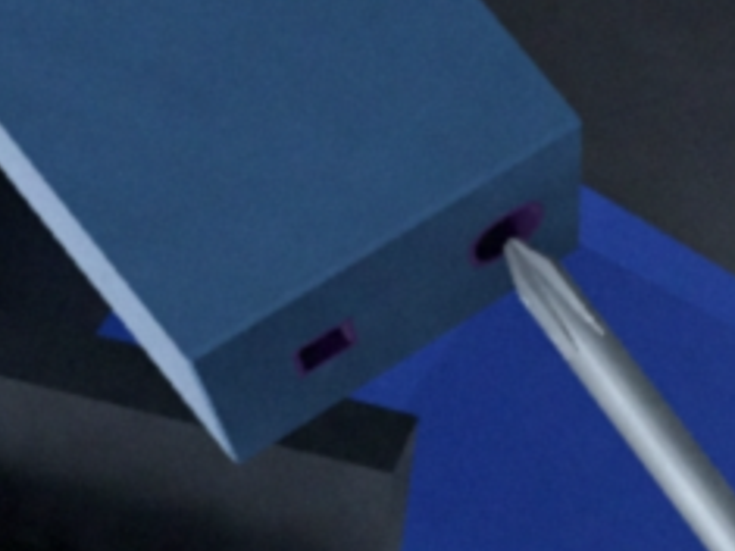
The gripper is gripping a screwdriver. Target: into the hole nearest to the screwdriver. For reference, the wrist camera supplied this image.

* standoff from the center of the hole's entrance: 1.0 mm
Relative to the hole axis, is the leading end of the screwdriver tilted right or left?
right
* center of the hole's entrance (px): (506, 234)
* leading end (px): (511, 242)
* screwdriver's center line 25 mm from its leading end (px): (700, 493)
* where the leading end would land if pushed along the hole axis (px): (503, 232)
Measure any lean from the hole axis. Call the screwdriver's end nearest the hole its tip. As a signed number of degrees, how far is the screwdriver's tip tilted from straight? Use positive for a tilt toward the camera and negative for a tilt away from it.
-2°
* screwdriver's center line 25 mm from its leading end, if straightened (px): (713, 486)
